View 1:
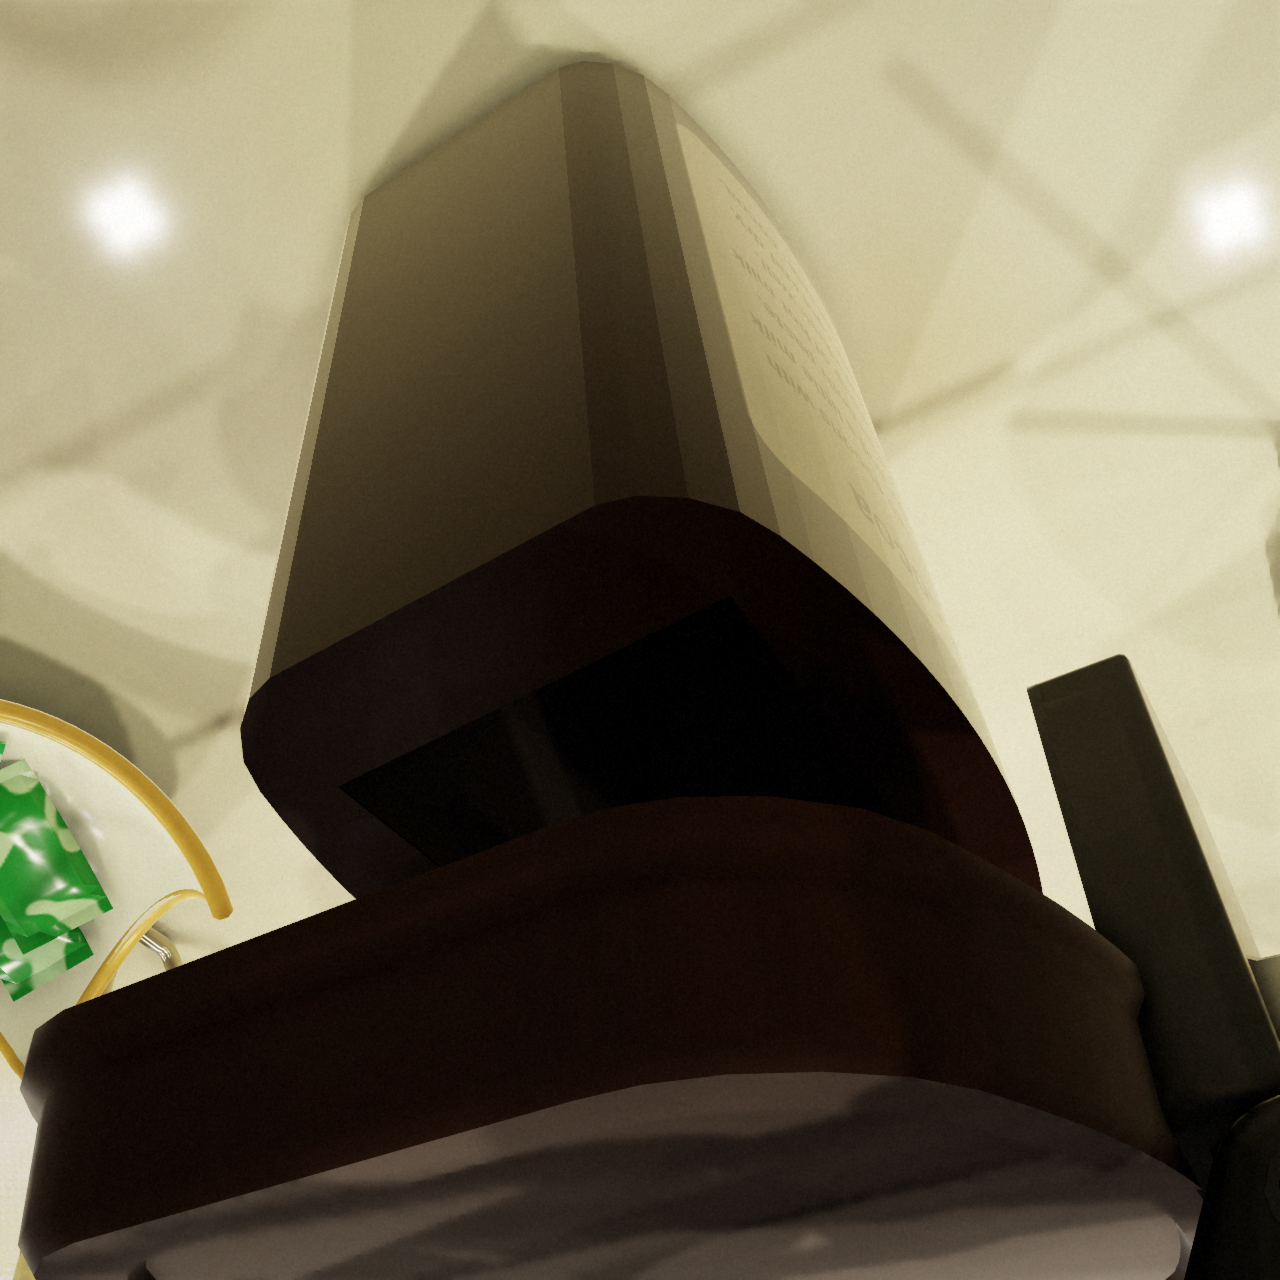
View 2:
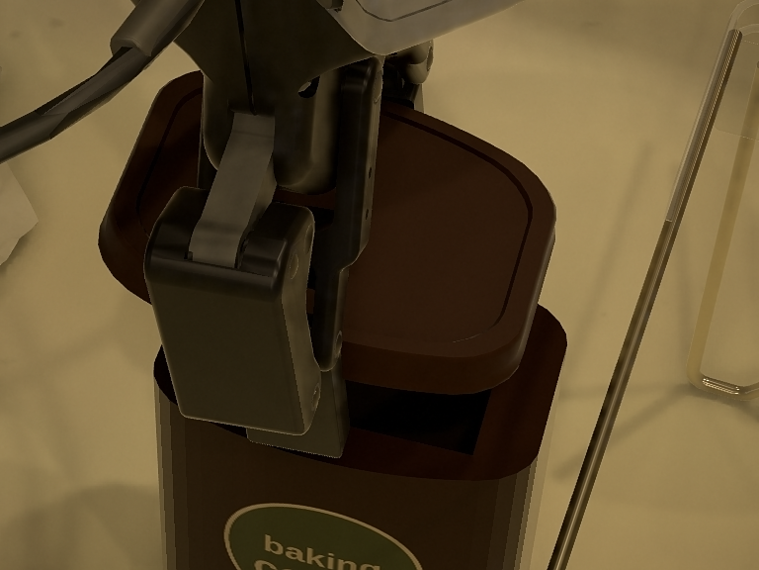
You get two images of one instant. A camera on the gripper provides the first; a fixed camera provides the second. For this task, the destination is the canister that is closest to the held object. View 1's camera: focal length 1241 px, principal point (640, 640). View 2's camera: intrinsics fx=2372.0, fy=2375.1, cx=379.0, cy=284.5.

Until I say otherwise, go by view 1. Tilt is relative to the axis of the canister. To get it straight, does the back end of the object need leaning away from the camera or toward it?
Toward the camera
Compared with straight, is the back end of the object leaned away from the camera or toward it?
Away from the camera
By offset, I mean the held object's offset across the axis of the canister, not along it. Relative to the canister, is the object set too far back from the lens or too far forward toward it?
Too far forward toward the lens, 10.9 mm.
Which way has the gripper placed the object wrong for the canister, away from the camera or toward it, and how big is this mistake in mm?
Toward the camera, 10.9 mm.
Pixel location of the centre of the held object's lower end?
(724, 1125)
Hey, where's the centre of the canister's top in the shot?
(694, 867)
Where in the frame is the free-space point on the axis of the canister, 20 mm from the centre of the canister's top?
(717, 1043)
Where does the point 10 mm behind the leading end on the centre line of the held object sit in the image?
(741, 1262)
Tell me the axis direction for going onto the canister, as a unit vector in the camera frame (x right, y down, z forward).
[-0.08, -0.69, 0.72]
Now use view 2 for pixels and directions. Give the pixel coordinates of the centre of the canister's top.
(362, 353)
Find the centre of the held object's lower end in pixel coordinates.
(329, 239)
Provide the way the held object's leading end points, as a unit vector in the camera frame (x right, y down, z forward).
[-0.15, 0.55, 0.82]
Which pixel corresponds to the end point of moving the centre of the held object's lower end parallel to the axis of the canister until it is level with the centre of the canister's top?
(325, 330)
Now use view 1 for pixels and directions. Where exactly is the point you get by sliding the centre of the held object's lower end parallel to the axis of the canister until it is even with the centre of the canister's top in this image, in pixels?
(682, 802)
